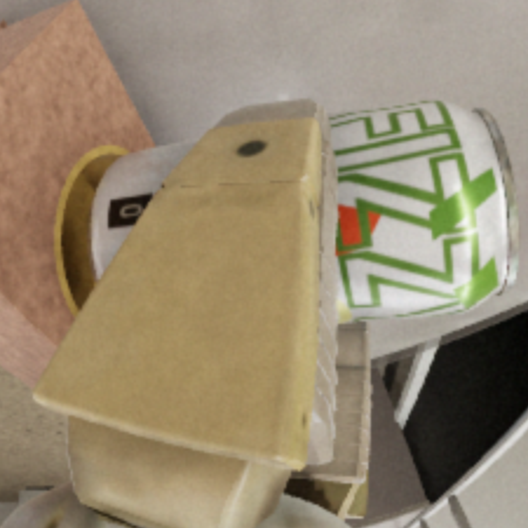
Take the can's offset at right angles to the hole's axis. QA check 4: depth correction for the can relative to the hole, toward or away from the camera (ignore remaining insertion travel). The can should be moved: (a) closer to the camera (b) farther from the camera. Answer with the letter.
b
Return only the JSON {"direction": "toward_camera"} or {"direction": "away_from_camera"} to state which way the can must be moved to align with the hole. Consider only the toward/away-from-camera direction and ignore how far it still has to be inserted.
{"direction": "away_from_camera"}
